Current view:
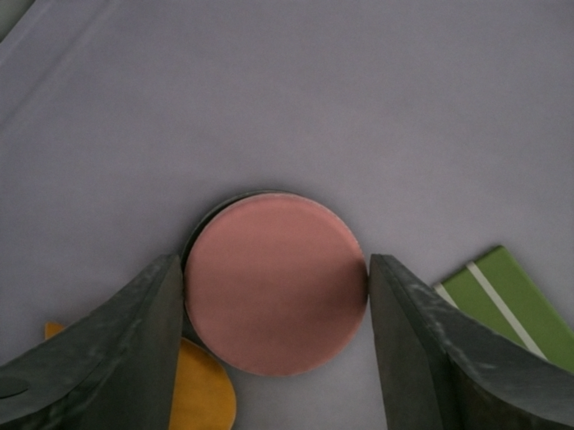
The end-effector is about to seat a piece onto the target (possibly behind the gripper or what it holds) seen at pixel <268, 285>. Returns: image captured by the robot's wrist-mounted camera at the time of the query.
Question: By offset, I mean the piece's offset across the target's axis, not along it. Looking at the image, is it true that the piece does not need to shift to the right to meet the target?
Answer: Yes
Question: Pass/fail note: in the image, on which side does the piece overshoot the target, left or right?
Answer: Right
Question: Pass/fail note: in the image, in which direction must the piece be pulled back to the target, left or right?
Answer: Left
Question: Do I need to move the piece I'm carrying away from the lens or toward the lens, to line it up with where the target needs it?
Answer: I need to move it away from the lens.
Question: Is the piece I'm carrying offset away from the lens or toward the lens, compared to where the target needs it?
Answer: It's offset toward the lens.
